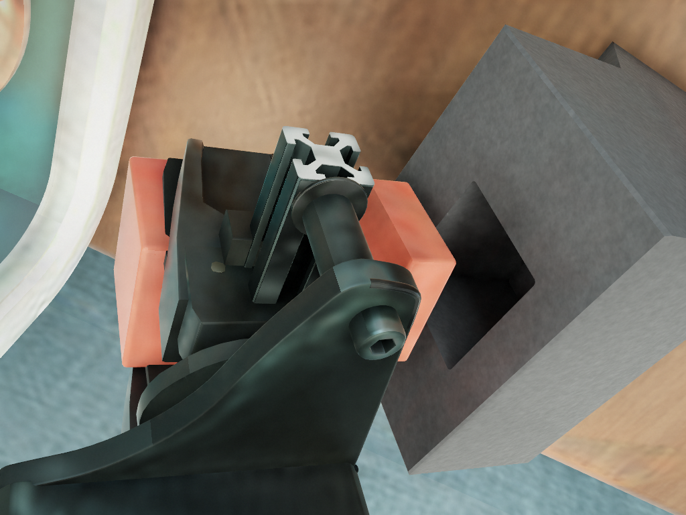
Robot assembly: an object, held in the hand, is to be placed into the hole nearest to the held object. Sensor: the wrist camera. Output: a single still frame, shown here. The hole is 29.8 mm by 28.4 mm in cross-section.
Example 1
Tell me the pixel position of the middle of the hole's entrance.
(461, 275)
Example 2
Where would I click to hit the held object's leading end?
(408, 271)
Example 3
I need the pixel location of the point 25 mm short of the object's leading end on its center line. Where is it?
(301, 267)
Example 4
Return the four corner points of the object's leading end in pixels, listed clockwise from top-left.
(409, 180), (459, 262), (407, 362), (368, 278)
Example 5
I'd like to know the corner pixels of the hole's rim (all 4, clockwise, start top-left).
(474, 179), (536, 282), (449, 371), (401, 270)
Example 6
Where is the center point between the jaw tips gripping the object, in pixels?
(206, 215)
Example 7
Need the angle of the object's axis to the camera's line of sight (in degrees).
61
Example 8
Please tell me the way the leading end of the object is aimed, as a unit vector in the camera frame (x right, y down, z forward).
[0.91, 0.04, 0.41]
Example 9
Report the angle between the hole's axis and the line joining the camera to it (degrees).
47
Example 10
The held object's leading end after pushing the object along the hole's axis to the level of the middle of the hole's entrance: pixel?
(431, 273)
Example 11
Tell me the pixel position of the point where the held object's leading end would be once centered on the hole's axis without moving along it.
(437, 273)
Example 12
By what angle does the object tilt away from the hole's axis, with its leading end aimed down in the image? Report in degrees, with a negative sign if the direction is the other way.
-3
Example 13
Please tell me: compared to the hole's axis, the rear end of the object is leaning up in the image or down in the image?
Down
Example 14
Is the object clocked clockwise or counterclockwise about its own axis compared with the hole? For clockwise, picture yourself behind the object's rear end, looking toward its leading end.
Counterclockwise
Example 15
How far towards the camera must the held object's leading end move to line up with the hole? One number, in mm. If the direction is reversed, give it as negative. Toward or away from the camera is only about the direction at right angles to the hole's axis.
9.8
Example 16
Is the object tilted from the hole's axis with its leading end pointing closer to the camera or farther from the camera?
Closer
